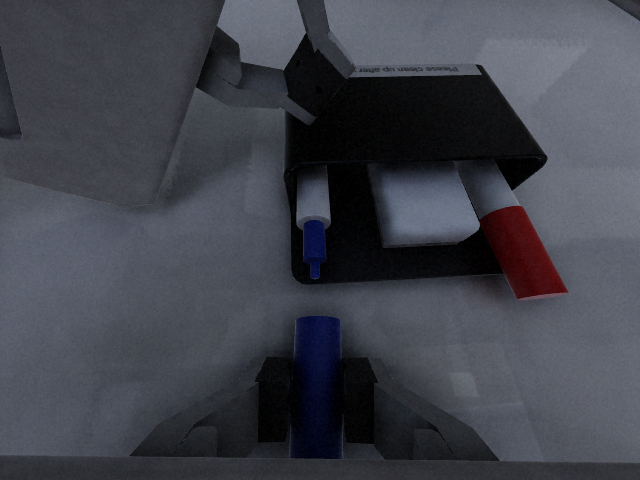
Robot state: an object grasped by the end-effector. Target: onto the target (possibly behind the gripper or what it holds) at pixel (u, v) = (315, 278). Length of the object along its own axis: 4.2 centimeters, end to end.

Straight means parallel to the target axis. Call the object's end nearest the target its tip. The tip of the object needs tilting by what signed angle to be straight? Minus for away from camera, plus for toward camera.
+7°
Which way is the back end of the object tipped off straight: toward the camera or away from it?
The back end is tipped toward the camera.
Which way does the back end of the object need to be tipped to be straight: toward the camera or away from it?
The back end needs to be tipped away from the camera.
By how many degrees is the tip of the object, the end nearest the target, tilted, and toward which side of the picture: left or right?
4° to the right
